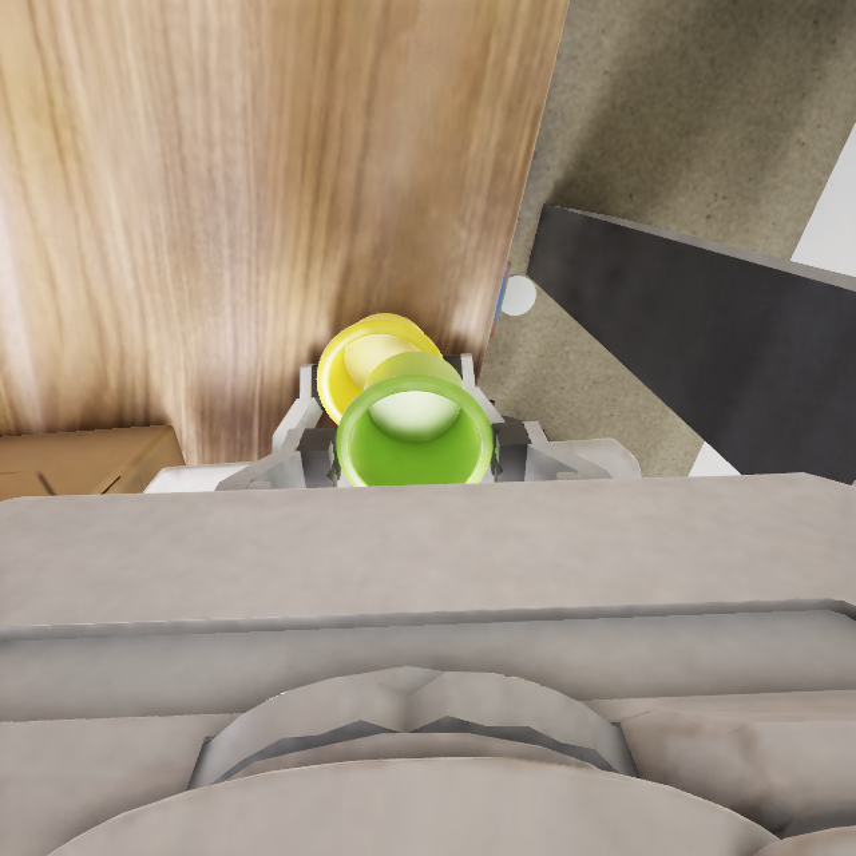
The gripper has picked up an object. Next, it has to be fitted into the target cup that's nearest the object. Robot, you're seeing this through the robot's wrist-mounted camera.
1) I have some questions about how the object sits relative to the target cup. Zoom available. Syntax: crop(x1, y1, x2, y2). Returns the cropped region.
crop(280, 280, 540, 540)
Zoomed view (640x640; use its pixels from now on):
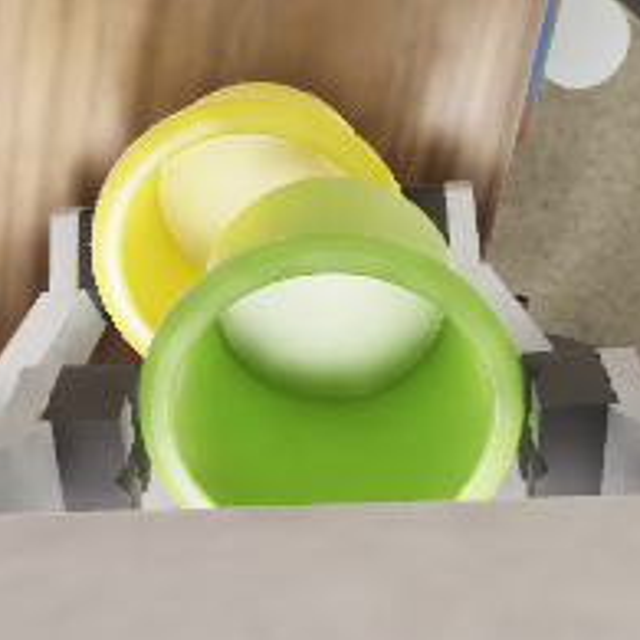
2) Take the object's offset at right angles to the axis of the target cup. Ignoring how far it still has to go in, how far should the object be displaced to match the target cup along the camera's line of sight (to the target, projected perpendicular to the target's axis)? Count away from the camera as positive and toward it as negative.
+2.7 mm
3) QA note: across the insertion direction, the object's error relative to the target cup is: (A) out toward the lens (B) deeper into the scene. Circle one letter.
A
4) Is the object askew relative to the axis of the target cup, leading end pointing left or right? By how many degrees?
0 degrees
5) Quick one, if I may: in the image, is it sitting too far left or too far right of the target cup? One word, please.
right
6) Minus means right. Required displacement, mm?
13.0 mm
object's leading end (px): (331, 294)
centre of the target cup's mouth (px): (253, 261)
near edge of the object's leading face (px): (339, 175)
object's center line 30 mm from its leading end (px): (332, 391)
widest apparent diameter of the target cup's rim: 264 px
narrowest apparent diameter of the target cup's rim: 240 px
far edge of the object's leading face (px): (323, 402)
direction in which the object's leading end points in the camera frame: [-0.03, -0.49, 0.87]
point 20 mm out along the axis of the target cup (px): (246, 311)
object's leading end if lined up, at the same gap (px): (247, 305)
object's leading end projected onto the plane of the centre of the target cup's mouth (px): (330, 251)
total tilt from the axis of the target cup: 1 degree
